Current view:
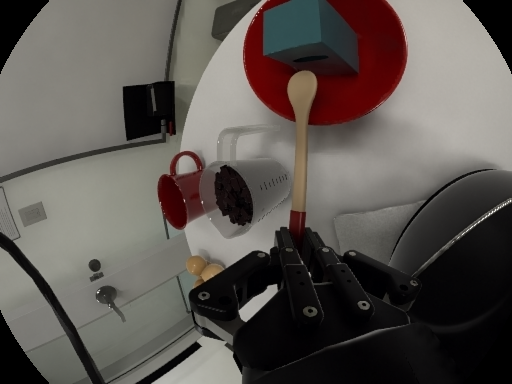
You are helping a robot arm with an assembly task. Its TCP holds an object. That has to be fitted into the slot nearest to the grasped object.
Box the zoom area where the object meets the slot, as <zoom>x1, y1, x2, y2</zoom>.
<zoom>210, 30, 400, 220</zoom>
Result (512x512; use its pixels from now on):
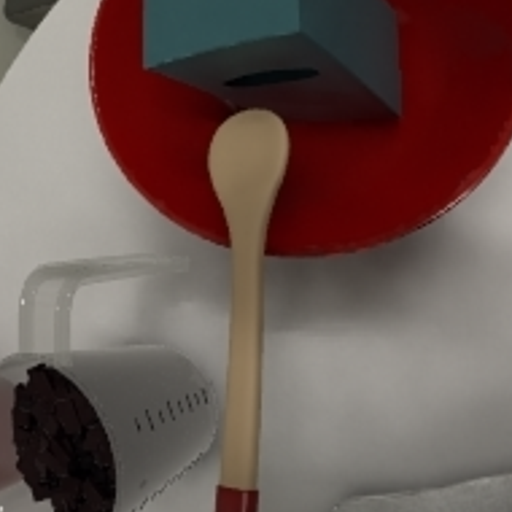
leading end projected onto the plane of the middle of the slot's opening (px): [246, 82]
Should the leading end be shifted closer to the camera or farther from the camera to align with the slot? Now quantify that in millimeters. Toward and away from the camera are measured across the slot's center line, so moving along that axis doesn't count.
Can't tell exactly from this view: somewhere between 9 mm closer and 3 mm farther. A closer look or another angle would help.
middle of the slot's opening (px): [269, 77]
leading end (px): [246, 112]
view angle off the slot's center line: 69.6°
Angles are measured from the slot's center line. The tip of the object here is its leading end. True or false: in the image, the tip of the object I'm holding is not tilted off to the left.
False
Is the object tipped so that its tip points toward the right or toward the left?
Its tip points toward the left.
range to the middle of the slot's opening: 17.8 cm
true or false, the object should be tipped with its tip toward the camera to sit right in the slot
true
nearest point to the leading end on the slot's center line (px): [269, 109]
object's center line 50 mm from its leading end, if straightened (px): [243, 261]
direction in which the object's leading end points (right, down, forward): [0.04, -0.99, -0.12]
